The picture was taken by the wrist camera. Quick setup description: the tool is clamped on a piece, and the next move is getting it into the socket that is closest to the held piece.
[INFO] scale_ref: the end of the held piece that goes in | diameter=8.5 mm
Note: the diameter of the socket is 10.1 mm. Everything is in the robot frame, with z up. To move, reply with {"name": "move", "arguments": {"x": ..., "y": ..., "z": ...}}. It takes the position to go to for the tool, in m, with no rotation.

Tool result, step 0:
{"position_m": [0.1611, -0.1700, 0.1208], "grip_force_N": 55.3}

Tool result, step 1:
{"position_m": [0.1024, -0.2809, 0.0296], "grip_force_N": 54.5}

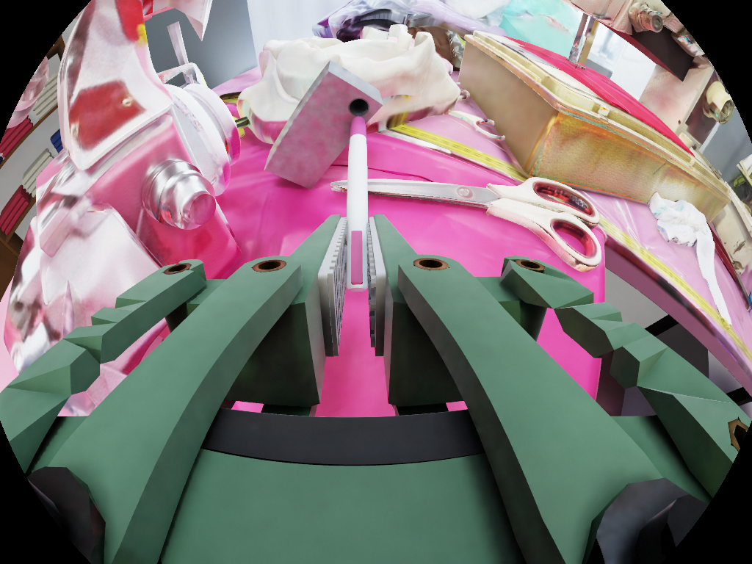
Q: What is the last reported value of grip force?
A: 54.5 N

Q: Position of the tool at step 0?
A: [0.1611, -0.1700, 0.1208]
